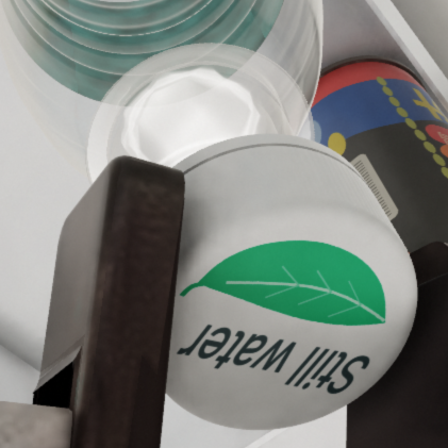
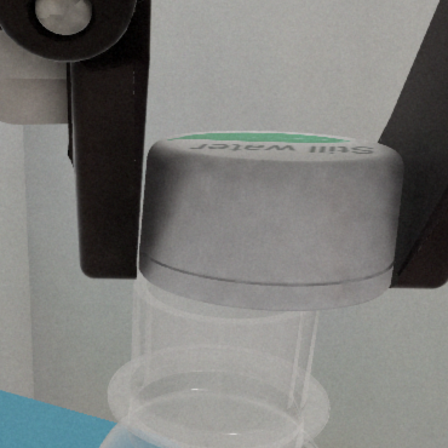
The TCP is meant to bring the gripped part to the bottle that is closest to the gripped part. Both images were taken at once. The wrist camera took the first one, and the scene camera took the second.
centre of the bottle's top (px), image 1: (221, 222)
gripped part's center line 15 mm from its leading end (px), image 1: (282, 323)
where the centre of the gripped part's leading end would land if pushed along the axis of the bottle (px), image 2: (259, 290)
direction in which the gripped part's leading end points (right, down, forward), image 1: [-0.15, -0.54, 0.83]
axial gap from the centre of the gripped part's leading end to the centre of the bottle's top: 3 mm
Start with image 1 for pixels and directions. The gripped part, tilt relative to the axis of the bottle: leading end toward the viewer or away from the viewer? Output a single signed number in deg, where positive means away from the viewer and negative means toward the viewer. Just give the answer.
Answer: +4
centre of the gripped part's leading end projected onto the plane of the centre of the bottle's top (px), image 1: (247, 241)
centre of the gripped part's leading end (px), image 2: (261, 272)
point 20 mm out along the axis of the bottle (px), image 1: (253, 327)
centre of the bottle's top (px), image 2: (226, 284)
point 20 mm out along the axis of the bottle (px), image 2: (239, 133)
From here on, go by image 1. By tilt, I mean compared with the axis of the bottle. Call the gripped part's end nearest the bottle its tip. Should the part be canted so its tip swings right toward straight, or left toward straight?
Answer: Right
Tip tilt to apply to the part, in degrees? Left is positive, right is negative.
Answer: -3°
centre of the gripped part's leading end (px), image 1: (251, 253)
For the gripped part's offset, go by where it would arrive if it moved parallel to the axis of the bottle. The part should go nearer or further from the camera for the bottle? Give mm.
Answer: Nearer, 4 mm.
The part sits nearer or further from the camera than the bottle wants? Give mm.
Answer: Further, 4 mm.
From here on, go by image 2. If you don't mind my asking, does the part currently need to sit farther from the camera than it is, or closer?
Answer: farther
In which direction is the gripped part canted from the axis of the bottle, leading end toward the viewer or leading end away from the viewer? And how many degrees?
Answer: toward, 5°
